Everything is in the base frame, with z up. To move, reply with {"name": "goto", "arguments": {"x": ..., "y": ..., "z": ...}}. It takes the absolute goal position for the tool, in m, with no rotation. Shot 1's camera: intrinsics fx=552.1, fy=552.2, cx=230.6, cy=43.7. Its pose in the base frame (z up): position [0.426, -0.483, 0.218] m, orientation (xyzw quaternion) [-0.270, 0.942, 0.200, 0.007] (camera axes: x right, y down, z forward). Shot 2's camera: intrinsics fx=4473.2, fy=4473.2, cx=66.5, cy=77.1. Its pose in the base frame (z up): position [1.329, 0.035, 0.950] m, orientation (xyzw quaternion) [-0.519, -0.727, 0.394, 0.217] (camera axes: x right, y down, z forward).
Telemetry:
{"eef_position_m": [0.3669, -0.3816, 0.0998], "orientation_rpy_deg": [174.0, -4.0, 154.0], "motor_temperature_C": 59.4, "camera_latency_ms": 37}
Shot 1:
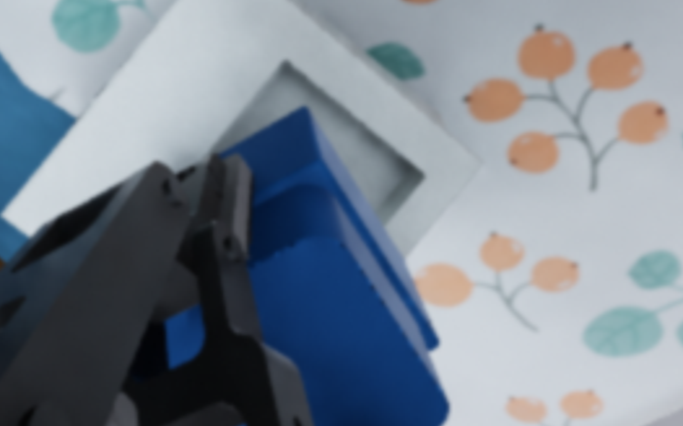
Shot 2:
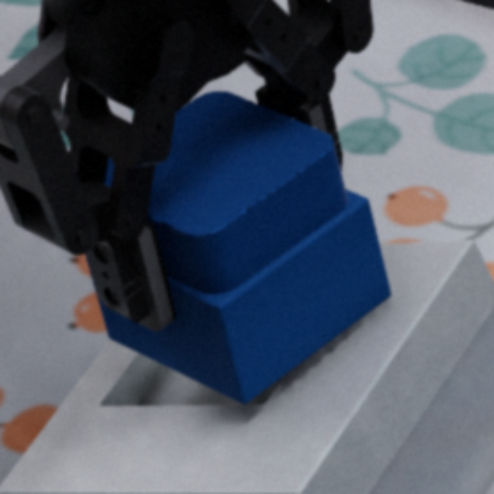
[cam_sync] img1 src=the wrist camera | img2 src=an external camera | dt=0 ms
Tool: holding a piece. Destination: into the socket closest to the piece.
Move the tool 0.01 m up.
{"name": "goto", "arguments": {"x": 0.3669, "y": -0.3816, "z": 0.1098}}

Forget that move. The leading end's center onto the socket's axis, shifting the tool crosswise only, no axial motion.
{"name": "goto", "arguments": {"x": 0.3629, "y": -0.3939, "z": 0.0951}}
